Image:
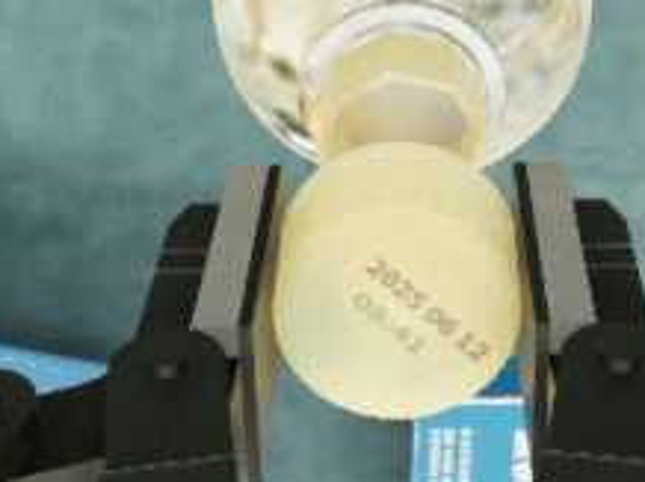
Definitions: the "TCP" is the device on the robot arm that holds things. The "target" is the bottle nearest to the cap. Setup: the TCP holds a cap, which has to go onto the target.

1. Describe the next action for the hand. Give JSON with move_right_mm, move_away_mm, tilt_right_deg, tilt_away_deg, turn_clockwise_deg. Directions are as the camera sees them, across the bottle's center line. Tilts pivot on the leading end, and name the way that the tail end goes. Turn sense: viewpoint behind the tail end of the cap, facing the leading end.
{"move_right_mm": 0.5, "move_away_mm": -0.3, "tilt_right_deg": 1, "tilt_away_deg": 5, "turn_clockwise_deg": 0}
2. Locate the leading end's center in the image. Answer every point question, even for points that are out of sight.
(398, 246)
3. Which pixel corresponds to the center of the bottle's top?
(402, 147)
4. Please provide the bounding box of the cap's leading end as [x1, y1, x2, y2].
[280, 140, 516, 346]
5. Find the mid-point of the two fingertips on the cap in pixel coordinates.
(398, 250)
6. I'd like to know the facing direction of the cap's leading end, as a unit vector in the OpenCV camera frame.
[-0.01, -0.33, 0.94]
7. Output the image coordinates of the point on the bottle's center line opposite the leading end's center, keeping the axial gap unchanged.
(402, 244)
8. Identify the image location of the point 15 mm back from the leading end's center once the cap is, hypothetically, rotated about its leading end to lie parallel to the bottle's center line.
(398, 320)
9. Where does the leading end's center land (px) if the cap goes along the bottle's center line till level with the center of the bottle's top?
(398, 149)
